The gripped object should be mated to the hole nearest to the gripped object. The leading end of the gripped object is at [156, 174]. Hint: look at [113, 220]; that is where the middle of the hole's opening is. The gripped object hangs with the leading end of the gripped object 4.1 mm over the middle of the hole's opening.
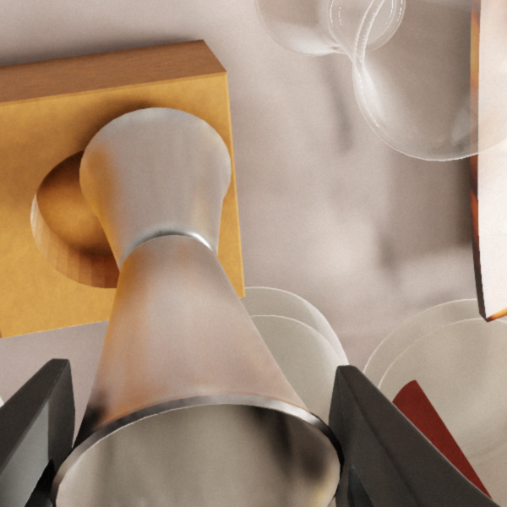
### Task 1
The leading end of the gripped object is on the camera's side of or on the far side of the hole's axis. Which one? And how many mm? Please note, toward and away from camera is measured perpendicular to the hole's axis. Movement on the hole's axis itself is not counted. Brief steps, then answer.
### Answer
Leading end at [156, 174], hole at [113, 220]
Gap along the axis ≈ 4.1 mm
Pushed straight in, it lands at [154, 168]
Its miss has a component of 45.3 px towards the camera
Scale that way ≈ 3.4 px/mm
Offset = 45.3 / 3.4 = 13.3 mm
=> 13.3 mm to the camera's side
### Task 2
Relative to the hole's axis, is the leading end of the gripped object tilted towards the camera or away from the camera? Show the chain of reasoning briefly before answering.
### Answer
Leading end at [156, 174]
50 mm back along its center line: [175, 310]
If it were straight, that would be at [179, 277]
The difference has a component of 33.8 px away from the camera
At about 4.35 px/mm, that's 33.8 / 4.35 = 7.8 mm
Its back end leans asin(7.8 / 50) = 9° that way, so its leading end points towards the camera
=> Towards
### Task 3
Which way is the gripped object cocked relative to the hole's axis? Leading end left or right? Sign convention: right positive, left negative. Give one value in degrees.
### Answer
2
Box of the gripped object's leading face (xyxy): [79, 106, 230, 234]
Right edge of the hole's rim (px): [192, 209]
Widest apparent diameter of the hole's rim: 162 px
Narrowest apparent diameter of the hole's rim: 142 px
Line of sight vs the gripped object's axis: 32°
